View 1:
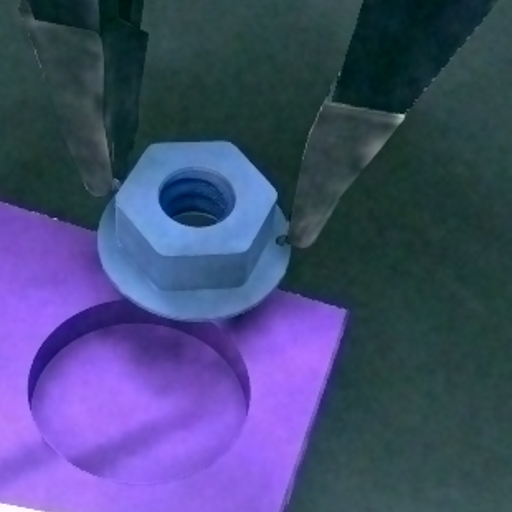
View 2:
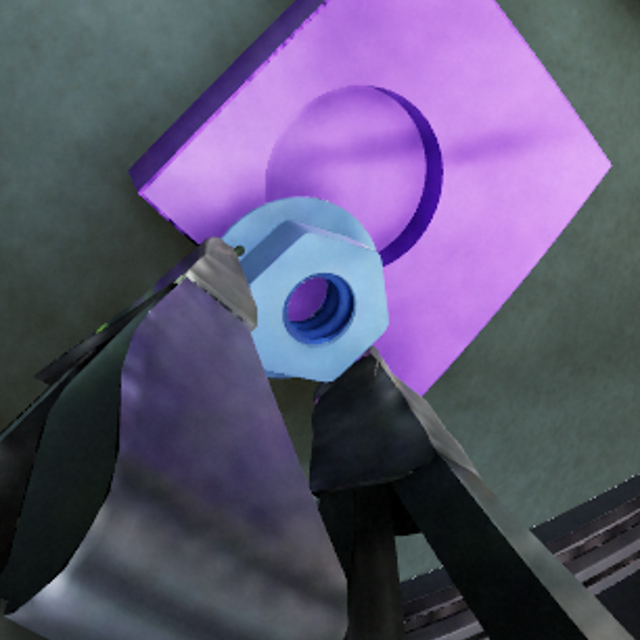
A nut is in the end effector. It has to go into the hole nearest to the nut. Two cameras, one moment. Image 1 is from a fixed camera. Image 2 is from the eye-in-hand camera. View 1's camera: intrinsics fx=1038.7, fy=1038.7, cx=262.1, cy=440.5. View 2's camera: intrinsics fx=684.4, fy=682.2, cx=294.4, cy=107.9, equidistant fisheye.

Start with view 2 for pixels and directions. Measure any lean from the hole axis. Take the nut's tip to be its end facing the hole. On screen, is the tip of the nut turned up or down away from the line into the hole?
down
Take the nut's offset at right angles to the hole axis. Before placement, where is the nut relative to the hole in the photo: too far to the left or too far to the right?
It's too far to the left.
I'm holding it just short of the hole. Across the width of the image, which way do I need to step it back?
To the right.
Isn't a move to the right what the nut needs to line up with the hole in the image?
Yes
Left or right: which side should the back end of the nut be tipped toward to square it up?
Left
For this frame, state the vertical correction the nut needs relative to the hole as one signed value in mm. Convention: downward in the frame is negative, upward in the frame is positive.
+15.9 mm
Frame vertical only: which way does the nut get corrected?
Toward the top
